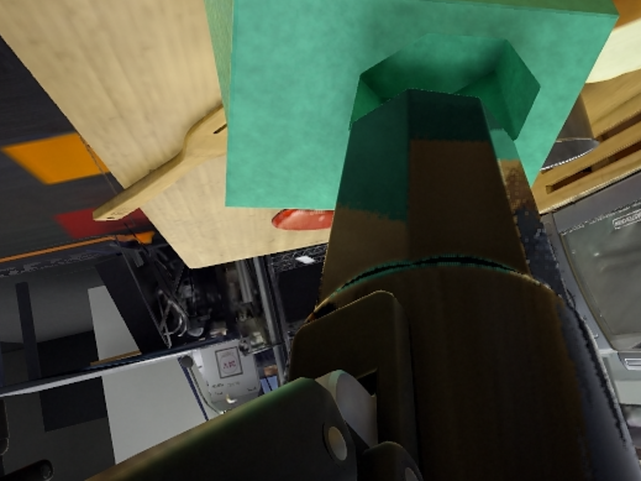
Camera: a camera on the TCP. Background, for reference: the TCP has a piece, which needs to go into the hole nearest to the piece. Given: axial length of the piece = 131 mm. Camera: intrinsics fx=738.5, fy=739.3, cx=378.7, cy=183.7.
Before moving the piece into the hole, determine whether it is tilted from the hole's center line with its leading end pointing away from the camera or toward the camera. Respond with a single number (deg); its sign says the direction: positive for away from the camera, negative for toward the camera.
12

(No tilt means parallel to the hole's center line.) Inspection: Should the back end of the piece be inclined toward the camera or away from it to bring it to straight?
The back end should be inclined 12° away from the camera.

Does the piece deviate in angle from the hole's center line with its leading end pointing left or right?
Right

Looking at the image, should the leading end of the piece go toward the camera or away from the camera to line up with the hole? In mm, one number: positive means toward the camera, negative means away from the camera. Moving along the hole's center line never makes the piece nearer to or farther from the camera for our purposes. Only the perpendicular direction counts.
0.8

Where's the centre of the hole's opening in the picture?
[443, 108]

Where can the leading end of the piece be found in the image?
[427, 159]

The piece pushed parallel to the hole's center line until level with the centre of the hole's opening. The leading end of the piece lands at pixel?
[418, 116]

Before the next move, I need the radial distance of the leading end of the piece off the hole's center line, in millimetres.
8.5 mm

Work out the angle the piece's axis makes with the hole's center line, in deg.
13°
